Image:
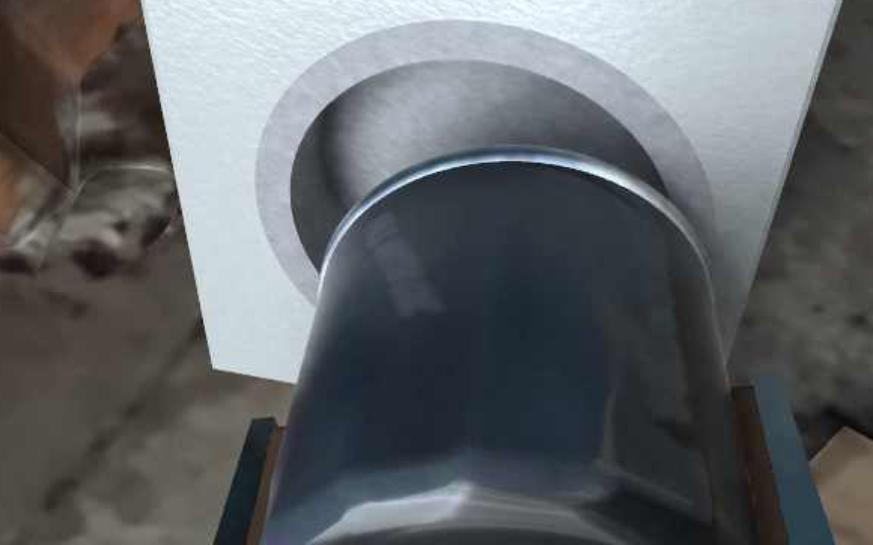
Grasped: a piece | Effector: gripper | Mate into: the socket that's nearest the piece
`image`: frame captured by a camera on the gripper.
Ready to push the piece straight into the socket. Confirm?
No. Swing the piece's back end 7 deg to the left and 3 deg away from the viewer, pivoting on its leading end. Move the piece 9.5 mm to the left and 7.2 mm toward the viewer. Then push it straight in.
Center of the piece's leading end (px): (512, 299)
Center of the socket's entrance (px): (474, 230)
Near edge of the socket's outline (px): (511, 65)
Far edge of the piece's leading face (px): (479, 422)
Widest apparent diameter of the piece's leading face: 385 px
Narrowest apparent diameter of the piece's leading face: 284 px
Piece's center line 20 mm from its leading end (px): (509, 383)
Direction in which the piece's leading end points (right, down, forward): [0.10, -0.63, 0.77]
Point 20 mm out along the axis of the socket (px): (452, 307)
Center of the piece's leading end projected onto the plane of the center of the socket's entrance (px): (518, 272)
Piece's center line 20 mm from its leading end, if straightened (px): (493, 384)
